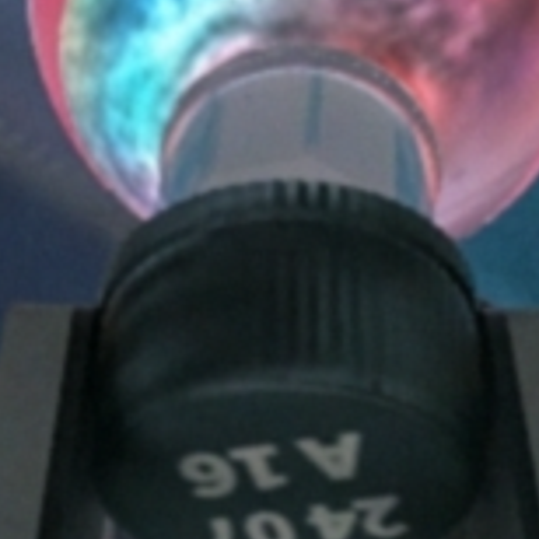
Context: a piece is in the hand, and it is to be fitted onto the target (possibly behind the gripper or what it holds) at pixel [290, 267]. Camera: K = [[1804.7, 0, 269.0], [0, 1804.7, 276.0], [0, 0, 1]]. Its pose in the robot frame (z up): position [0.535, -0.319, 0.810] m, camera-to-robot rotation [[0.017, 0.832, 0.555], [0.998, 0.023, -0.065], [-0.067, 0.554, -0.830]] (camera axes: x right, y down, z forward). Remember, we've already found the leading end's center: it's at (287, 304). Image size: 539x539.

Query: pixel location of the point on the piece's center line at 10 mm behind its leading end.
(288, 403)
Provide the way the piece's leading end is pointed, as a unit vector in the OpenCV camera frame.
[0.00, -0.78, 0.63]
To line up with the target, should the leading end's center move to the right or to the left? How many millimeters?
0 mm
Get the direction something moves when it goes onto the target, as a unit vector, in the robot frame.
[0.00, 0.00, -1.00]
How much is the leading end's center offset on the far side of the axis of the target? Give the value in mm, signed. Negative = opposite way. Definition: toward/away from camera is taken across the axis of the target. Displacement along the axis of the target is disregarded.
-3
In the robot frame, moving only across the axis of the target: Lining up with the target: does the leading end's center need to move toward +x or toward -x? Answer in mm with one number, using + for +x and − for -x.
3
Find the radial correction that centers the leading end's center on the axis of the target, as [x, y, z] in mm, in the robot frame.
[3.3, -0.4, 0.0]
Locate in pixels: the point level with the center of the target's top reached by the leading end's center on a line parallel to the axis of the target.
(294, 235)
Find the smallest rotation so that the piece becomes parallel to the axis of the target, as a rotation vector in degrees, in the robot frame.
[3, -17, 0]
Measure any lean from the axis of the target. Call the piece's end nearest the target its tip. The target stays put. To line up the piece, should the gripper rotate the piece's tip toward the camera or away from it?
Rotate the tip 17° away from the camera.
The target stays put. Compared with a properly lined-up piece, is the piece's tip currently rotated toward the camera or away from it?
The tip is rotated 17° toward the camera.
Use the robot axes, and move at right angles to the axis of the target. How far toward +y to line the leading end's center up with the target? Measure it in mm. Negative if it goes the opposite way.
0
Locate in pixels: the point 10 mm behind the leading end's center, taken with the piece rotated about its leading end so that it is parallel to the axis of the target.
(280, 376)
